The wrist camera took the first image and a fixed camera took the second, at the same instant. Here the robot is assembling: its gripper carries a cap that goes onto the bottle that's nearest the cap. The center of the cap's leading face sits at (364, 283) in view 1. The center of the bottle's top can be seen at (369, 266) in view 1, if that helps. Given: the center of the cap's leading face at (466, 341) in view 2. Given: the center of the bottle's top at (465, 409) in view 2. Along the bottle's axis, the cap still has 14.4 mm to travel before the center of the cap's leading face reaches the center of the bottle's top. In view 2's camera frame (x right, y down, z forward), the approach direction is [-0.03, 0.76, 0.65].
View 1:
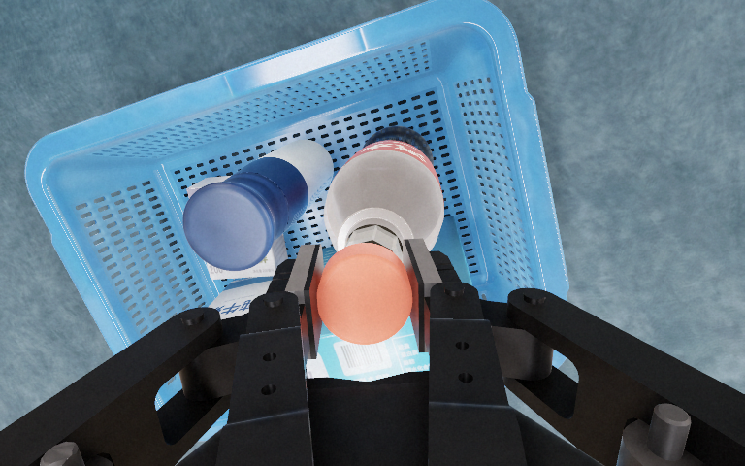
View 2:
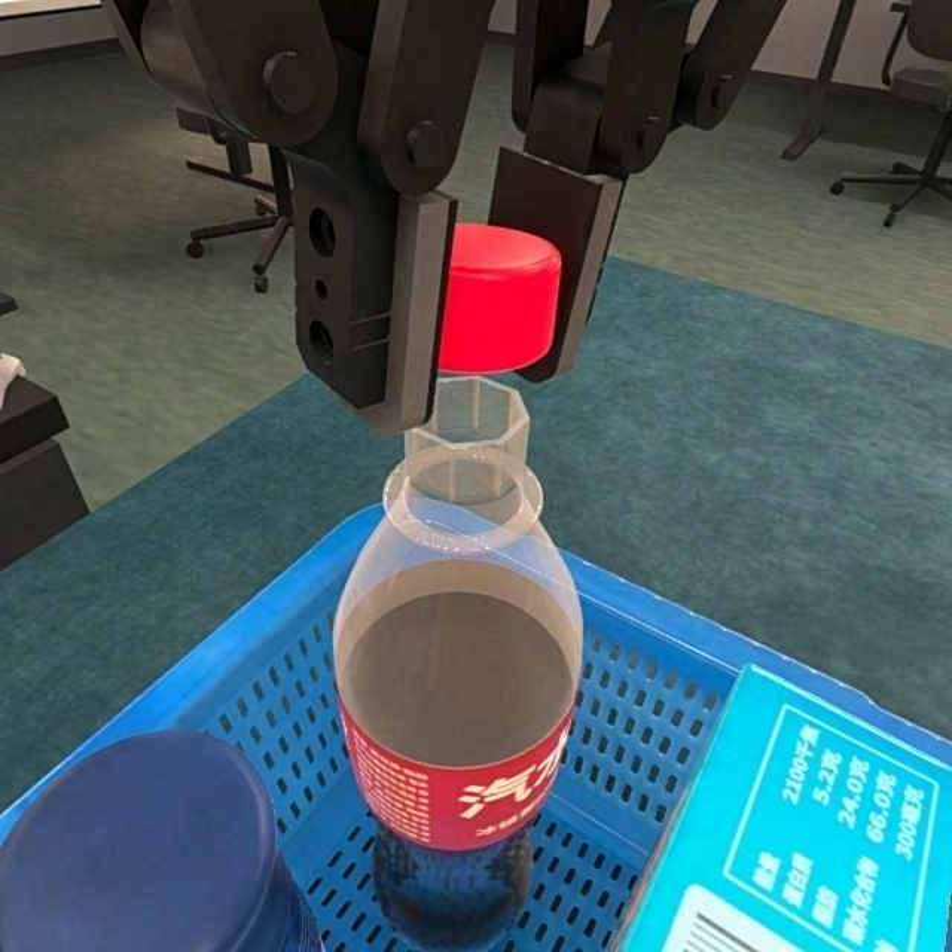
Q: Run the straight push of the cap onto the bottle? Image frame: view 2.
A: No. Swing the cap's rear end 8° to the near side, pivoting on its leading end. Then push it straight on.
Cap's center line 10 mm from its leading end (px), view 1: (364, 294)
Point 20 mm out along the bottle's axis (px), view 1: (363, 291)
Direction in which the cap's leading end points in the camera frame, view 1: [-0.01, -0.24, 0.97]
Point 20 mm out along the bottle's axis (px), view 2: (468, 312)
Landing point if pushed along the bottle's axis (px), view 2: (464, 409)
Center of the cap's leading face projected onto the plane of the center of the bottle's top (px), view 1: (369, 266)
